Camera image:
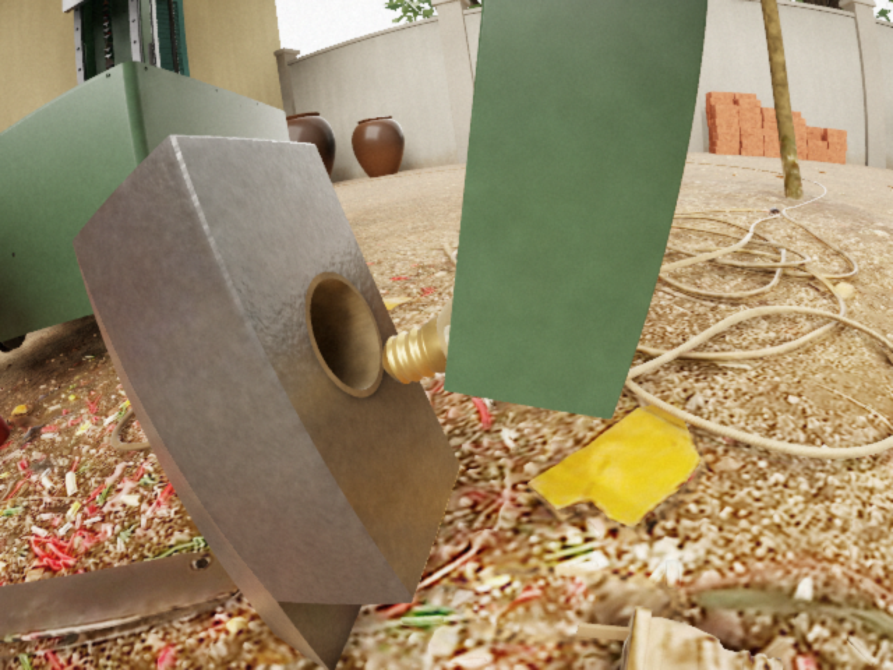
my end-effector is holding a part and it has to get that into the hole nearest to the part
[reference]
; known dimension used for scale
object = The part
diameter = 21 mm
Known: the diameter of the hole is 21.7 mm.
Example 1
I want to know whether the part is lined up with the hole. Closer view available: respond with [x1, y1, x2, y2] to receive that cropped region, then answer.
[270, 260, 620, 610]
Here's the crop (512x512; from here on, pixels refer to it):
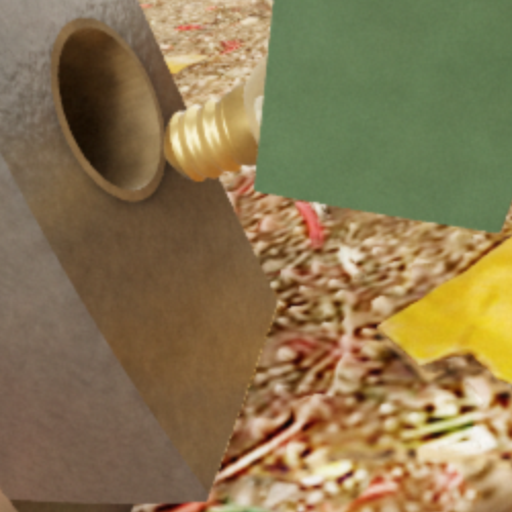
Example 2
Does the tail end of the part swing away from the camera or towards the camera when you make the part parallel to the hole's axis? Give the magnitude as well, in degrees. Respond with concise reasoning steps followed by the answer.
If it were straight, the part would be seen about 62° from end-on
It's seen about 61° from end-on
Its tail end leans 62 - 61 = 1° towards the camera, so its leading end points away from the camera
=> Away, 1°
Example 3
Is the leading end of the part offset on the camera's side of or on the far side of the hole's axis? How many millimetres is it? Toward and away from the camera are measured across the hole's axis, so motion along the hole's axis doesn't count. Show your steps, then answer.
Leading end at (170, 153), hole at (113, 107)
Gap along the axis ≈ 4.8 mm
Pushed straight in, it lands at (139, 163)
Its miss has a component of 5.3 px away from the camera
Scale that way ≈ 3.99 px/mm
Offset = 5.3 / 3.99 = 1.3 mm
=> Far side, 1.3 mm
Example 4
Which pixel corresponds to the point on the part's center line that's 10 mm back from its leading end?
(240, 129)
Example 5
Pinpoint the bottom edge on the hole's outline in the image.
(142, 187)
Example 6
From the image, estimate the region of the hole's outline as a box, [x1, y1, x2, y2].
[58, 27, 160, 190]
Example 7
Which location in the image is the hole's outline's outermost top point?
(86, 27)
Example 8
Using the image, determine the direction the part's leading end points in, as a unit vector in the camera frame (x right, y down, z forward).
[-0.88, 0.31, 0.35]
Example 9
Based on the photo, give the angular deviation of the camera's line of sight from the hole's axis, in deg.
59°
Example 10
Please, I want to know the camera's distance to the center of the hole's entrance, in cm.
8.3 cm
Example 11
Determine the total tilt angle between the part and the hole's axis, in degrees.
2°
